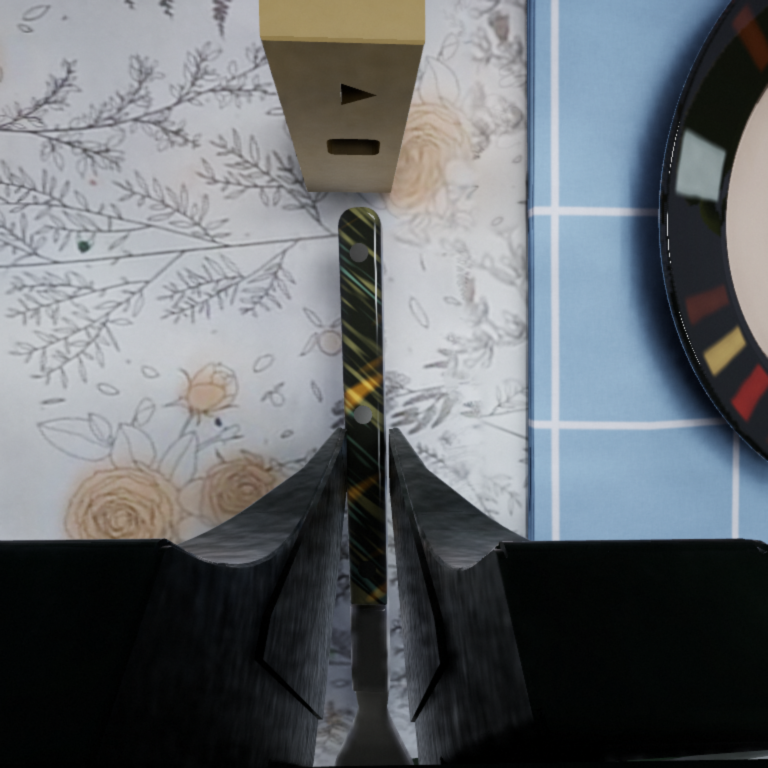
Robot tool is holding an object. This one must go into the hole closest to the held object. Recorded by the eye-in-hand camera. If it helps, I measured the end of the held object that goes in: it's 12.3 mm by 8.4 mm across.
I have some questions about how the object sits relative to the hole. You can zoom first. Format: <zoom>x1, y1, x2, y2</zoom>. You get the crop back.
<zoom>210, 100, 490, 380</zoom>
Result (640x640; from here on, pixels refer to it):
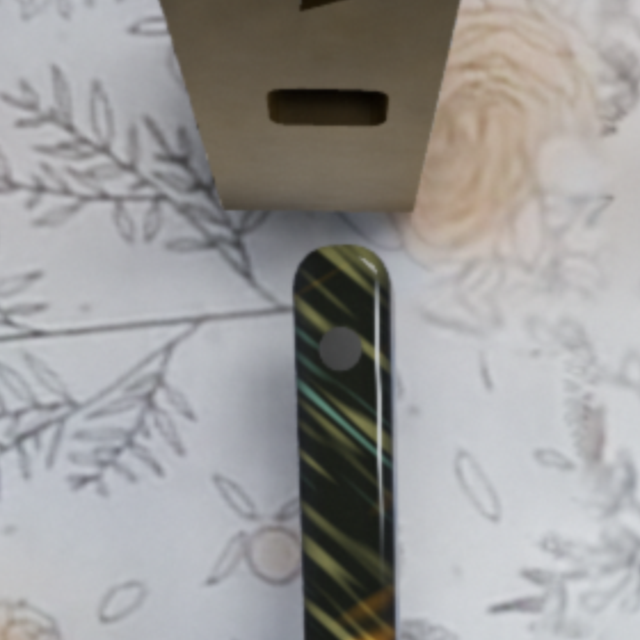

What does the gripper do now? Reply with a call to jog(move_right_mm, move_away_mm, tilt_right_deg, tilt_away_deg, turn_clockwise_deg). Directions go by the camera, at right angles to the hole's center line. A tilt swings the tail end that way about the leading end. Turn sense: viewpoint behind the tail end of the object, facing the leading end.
jog(-1.7, -1.6, -1, 0, 10)

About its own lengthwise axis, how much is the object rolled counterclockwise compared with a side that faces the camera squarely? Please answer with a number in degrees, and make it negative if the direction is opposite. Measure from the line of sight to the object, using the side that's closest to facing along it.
9

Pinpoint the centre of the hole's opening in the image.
(327, 108)

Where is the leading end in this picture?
(343, 250)

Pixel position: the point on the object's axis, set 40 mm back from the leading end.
(351, 568)

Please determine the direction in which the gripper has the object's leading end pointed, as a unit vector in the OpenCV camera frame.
[-0.02, -1.00, -0.07]

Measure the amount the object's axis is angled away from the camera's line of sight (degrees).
74 degrees

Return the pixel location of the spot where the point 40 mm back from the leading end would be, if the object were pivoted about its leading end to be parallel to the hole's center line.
(346, 568)

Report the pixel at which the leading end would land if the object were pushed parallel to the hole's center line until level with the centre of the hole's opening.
(341, 113)

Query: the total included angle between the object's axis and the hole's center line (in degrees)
1 degree
